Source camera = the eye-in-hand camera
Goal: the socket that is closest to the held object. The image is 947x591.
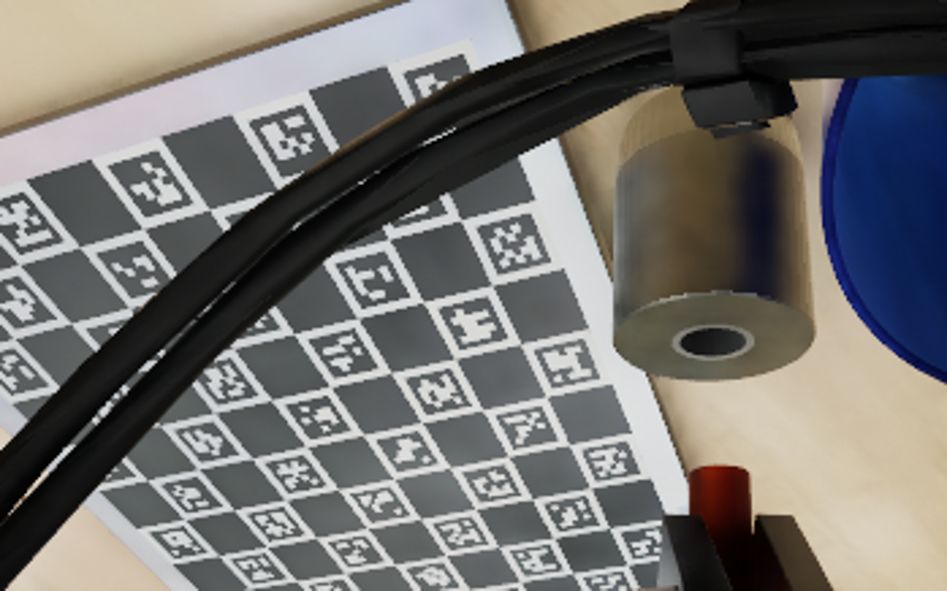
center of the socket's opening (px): (713, 342)
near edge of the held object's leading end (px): (718, 463)
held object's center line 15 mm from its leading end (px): (720, 548)
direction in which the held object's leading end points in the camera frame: [0.01, -0.94, 0.33]
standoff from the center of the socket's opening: 30.3 mm
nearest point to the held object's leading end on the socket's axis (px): (716, 479)

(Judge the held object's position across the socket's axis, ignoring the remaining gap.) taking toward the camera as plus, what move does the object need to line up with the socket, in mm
-4.8 mm

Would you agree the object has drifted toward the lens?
Yes
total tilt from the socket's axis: 1°
